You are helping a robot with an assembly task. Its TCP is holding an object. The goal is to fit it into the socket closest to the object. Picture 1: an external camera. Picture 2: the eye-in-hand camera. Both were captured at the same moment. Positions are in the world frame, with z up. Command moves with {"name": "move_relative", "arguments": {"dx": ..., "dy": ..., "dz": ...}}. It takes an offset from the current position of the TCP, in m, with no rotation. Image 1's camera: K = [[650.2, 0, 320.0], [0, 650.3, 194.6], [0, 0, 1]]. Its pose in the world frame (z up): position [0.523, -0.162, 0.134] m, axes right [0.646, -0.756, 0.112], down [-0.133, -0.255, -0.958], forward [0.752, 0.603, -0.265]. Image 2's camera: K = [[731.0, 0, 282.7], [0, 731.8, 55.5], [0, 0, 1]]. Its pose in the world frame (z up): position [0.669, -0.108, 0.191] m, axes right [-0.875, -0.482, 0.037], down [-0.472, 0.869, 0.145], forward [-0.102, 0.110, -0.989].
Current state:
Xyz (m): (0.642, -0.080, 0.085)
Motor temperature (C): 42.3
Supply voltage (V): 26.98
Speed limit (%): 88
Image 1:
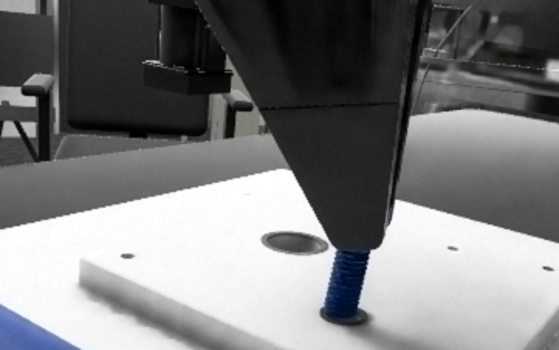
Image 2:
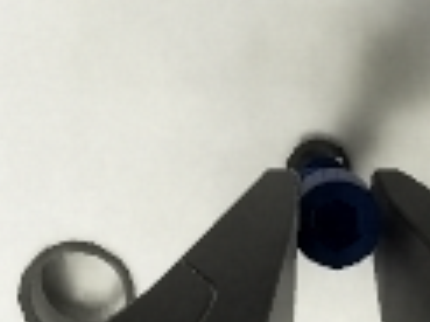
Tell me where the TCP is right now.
(0.642, -0.080, 0.085)
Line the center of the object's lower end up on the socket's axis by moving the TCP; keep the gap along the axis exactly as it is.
{"name": "move_relative", "arguments": {"dx": 0.001, "dy": 0.000, "dz": 0.000}}
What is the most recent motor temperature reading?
42.3 C
